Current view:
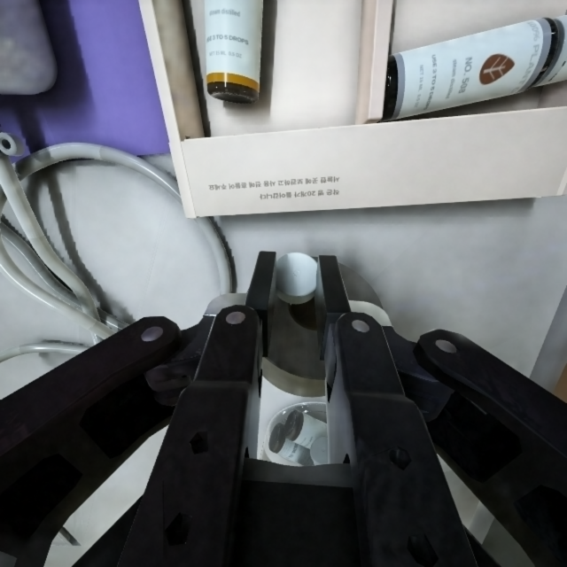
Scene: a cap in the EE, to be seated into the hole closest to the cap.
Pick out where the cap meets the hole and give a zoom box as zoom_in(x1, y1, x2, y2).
zoom_in(230, 260, 370, 400)
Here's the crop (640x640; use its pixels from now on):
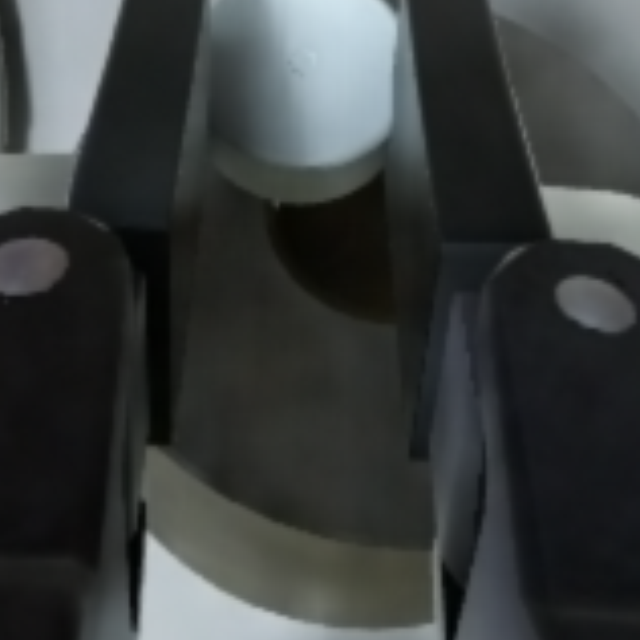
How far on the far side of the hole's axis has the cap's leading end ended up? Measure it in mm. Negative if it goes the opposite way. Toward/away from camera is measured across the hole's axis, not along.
1.5
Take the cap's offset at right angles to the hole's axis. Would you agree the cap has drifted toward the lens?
No
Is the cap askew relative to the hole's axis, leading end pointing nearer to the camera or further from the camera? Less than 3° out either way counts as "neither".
Further
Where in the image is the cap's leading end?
(298,103)
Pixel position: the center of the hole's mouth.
(384,215)
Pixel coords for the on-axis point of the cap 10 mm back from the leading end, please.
(302,61)
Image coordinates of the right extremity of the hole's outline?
(494,240)
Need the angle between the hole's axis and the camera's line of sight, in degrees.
34°
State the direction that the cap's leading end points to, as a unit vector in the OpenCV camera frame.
[0.00, 0.39, 0.92]
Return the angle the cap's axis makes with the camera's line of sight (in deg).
24°
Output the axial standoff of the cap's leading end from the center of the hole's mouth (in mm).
14.5 mm
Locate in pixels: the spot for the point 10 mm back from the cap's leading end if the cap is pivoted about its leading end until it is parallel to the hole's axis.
(308,39)
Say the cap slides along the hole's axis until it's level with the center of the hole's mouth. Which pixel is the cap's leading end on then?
(286,182)
